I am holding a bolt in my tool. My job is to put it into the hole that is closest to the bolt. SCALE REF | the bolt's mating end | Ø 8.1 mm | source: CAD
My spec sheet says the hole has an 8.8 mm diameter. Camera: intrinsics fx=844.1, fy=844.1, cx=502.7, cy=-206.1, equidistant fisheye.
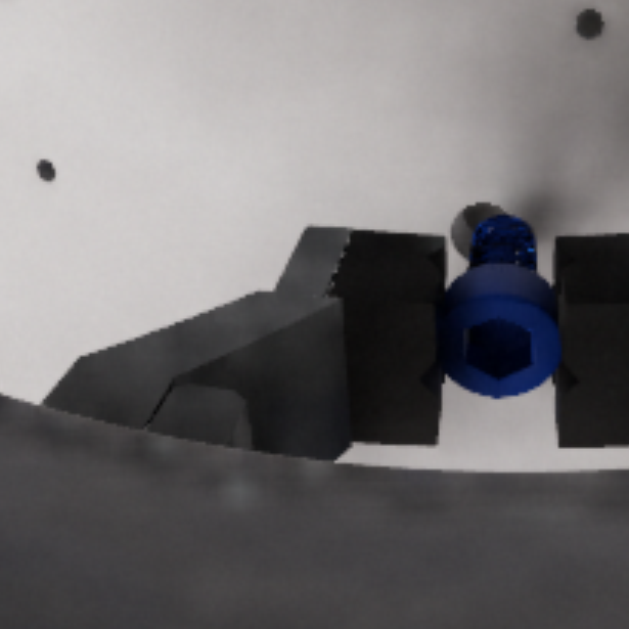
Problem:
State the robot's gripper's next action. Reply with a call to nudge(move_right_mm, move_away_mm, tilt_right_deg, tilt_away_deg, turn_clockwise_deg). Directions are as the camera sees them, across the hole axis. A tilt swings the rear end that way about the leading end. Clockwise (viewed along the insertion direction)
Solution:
nudge(-2.6, 1.6, -6, 1, 0)
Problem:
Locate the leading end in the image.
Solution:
(503, 241)
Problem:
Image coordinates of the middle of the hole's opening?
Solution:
(484, 234)
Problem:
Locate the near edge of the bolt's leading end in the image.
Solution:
(514, 214)
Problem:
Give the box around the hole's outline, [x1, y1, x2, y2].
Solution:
[451, 204, 518, 264]
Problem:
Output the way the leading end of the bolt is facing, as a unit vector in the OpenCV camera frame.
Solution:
[0.02, 0.13, 0.99]
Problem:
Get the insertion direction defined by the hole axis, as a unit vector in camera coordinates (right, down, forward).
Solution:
[0.12, 0.15, 0.98]
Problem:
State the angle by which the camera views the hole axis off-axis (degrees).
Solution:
23°
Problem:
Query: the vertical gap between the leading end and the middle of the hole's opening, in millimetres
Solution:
4 mm
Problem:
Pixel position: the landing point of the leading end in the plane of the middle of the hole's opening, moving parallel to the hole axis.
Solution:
(507, 231)
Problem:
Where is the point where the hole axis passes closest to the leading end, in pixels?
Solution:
(480, 244)
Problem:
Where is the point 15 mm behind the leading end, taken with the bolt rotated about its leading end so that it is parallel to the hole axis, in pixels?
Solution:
(487, 288)
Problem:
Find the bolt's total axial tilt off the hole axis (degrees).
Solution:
6°
